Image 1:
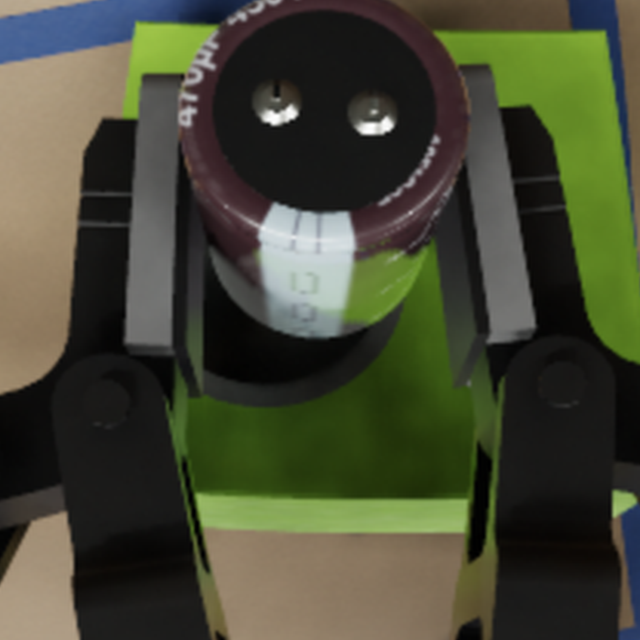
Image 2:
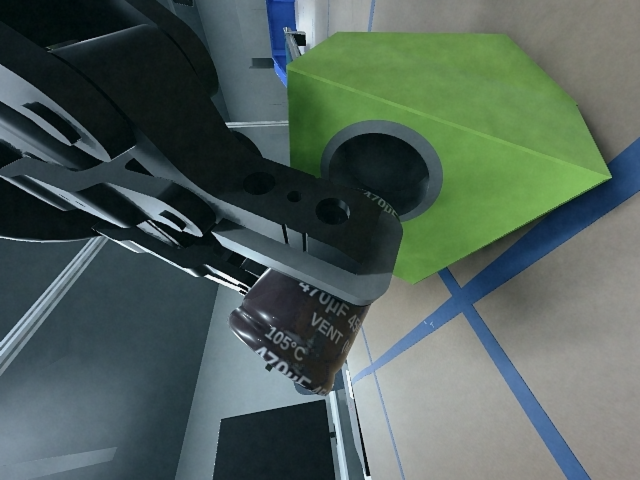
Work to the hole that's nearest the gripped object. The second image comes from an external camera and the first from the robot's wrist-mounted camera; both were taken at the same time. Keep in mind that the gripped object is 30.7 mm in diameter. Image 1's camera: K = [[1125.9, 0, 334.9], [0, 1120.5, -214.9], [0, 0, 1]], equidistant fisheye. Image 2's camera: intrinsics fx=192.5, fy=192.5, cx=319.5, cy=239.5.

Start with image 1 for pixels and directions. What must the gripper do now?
Tilt the gripped object's tail end 6.7° to the far side, pivoting on its leading end. Move the gripped object 7.9 mm left. Then push it straight in.
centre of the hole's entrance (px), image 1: (265, 275)
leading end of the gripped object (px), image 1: (317, 238)
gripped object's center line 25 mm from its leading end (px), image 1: (320, 184)
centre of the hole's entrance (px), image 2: (373, 183)
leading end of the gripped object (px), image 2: (361, 220)
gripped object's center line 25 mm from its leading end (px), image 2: (326, 275)
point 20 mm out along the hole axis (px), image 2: (355, 223)
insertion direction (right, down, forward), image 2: [0.42, -0.77, 0.48]
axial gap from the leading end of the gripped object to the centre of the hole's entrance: 11.9 mm
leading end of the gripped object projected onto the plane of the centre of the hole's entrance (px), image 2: (370, 199)
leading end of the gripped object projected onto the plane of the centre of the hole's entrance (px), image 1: (316, 267)
